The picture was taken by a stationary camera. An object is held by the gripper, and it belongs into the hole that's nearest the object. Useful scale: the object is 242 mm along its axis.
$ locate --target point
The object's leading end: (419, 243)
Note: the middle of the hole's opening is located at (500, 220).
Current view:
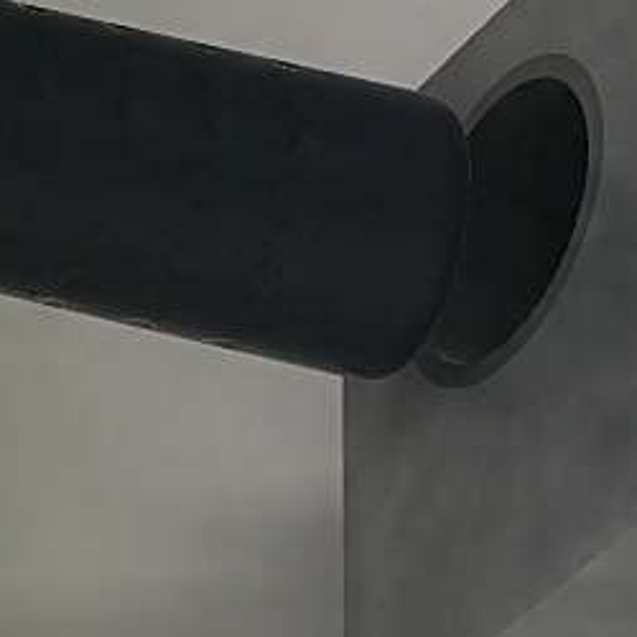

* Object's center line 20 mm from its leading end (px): (169, 184)
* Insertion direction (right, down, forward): [0.77, 0.32, 0.56]
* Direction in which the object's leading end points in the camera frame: [0.86, 0.21, 0.46]
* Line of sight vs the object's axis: 70.0°
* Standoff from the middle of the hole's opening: 5.0 mm
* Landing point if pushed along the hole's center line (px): (474, 264)
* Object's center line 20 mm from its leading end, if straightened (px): (188, 155)
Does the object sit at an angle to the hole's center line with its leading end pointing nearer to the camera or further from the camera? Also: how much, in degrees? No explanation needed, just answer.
6.1° nearer
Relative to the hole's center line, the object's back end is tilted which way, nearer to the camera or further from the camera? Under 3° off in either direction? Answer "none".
Further
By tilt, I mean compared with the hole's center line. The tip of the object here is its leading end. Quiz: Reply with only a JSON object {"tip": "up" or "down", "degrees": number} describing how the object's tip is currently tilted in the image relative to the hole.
{"tip": "up", "degrees": 7.4}
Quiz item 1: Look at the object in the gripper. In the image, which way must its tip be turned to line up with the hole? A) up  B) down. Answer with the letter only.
B
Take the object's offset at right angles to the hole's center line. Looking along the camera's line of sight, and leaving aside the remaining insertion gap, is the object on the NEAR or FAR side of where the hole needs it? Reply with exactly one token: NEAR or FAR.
FAR
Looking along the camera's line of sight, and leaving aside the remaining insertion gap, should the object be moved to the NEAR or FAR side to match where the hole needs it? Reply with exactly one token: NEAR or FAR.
NEAR
